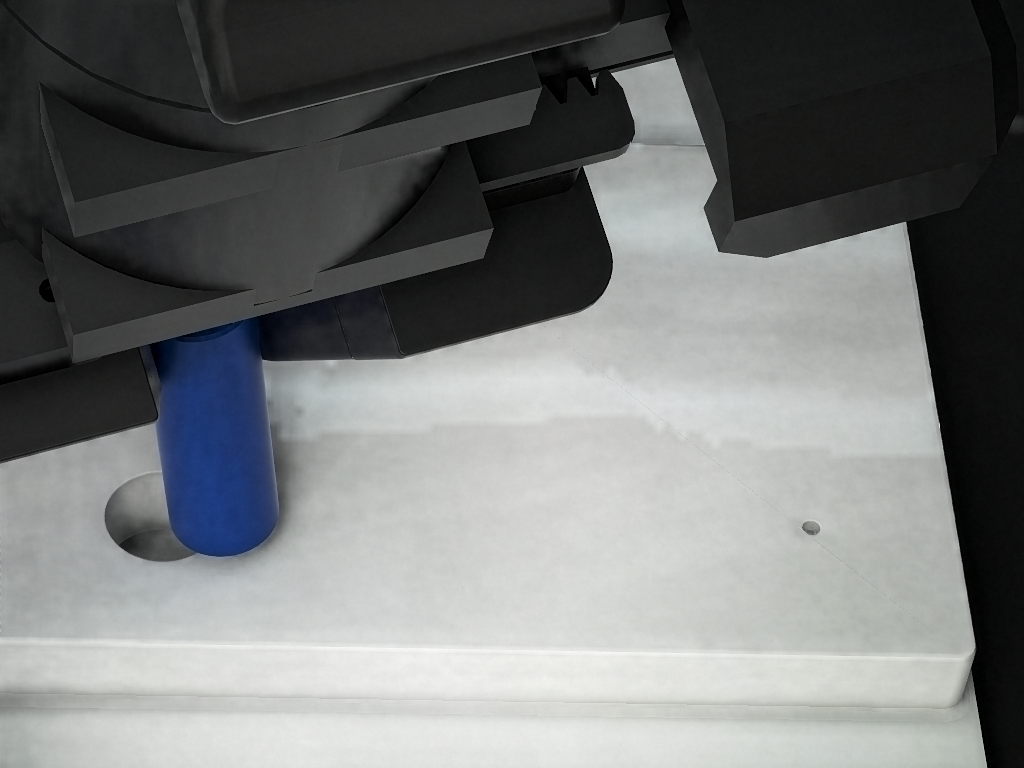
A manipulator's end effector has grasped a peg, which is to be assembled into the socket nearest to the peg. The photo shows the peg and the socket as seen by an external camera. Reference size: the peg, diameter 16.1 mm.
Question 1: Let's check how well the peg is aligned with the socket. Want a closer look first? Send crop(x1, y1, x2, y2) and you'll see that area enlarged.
crop(0, 180, 400, 580)
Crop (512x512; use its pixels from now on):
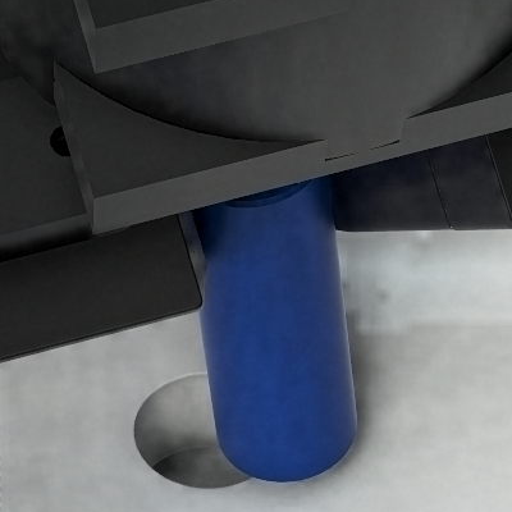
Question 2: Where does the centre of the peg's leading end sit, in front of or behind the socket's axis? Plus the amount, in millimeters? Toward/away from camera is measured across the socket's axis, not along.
1 mm in front
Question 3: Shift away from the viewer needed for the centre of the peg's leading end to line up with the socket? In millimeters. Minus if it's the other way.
1
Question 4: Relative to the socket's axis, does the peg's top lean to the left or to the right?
left
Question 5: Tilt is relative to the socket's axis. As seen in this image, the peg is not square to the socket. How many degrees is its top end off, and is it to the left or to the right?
6 degrees, to the left
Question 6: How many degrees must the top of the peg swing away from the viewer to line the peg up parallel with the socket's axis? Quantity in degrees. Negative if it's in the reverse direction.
2
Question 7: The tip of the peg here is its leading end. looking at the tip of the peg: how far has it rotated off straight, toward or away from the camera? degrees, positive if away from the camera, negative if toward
+2°
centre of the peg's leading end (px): (287, 428)
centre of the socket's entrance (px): (208, 429)
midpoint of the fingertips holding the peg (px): (237, 215)
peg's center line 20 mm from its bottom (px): (272, 318)
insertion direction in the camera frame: [-0.09, 0.66, 0.74]
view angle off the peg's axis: 38°
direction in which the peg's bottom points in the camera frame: [0.02, 0.64, 0.77]
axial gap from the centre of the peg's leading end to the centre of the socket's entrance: 2 mm
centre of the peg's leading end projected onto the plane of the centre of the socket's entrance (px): (286, 438)
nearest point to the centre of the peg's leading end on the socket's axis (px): (208, 418)
